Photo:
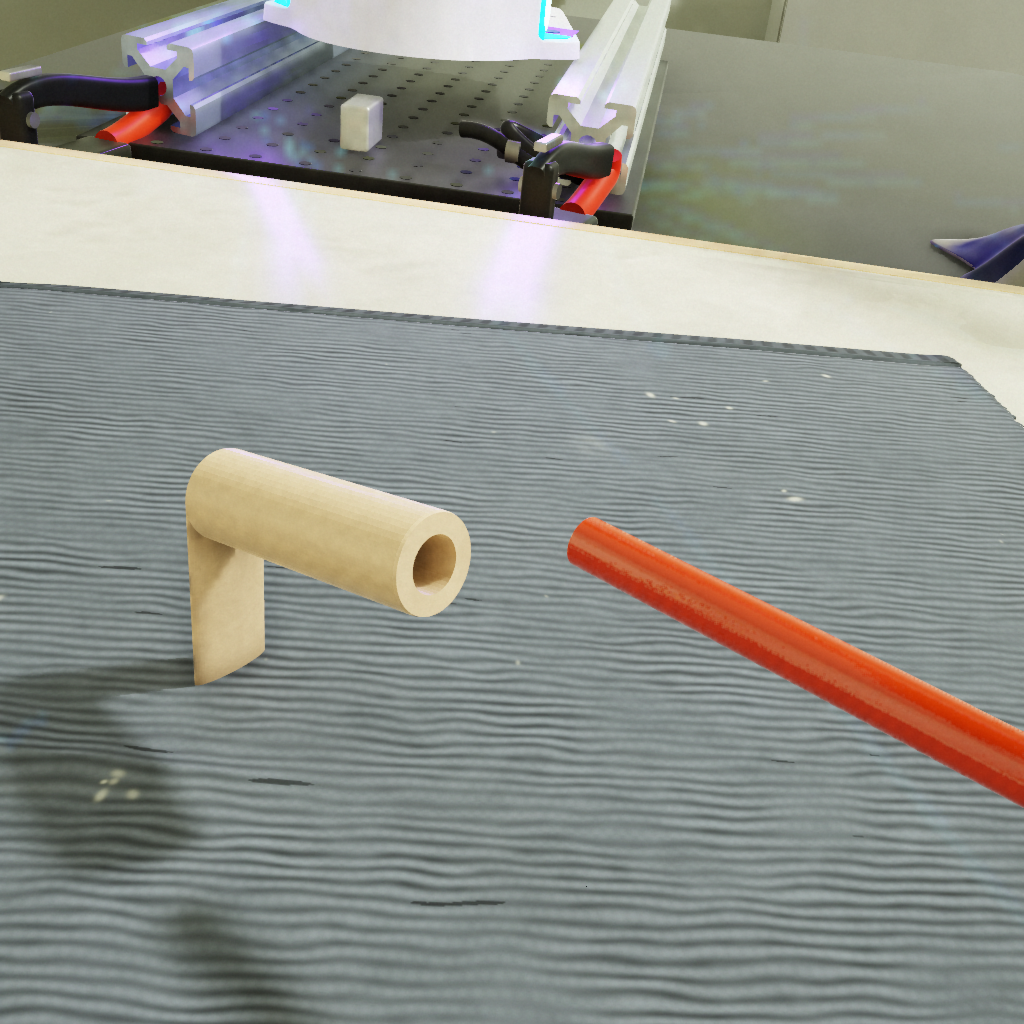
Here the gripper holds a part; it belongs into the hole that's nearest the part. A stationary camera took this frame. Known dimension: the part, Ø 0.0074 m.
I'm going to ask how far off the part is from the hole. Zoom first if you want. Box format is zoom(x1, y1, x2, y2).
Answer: zoom(300, 210, 810, 720)
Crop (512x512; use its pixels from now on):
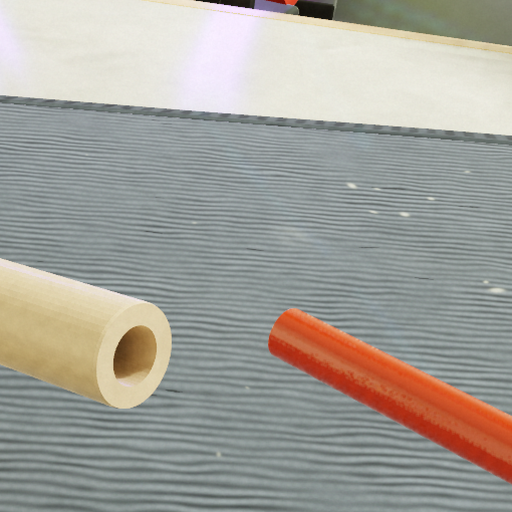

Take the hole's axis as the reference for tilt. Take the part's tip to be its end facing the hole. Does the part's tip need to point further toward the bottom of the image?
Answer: Yes

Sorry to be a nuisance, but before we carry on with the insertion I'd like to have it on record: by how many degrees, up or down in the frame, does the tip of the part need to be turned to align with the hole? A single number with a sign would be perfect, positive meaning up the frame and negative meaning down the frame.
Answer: -10°

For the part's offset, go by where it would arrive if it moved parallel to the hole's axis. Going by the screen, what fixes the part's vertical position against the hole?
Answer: Bring it lower

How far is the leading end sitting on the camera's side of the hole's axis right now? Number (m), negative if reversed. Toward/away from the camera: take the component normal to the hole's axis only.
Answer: -0.0034

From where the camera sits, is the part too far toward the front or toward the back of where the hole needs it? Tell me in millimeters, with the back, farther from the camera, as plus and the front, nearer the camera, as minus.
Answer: +3.4 mm

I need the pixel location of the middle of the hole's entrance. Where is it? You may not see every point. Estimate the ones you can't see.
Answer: [135, 356]

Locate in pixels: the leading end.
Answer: [285, 332]

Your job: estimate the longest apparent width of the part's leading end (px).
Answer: 53 px

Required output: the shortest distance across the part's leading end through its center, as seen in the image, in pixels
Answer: 28 px

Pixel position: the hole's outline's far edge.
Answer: [154, 361]

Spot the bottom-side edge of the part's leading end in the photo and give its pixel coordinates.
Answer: [273, 356]

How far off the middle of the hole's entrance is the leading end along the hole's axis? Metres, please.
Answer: 0.0218 m

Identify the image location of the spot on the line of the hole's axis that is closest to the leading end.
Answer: [251, 395]

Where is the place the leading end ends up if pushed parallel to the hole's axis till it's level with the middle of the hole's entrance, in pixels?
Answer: [168, 298]
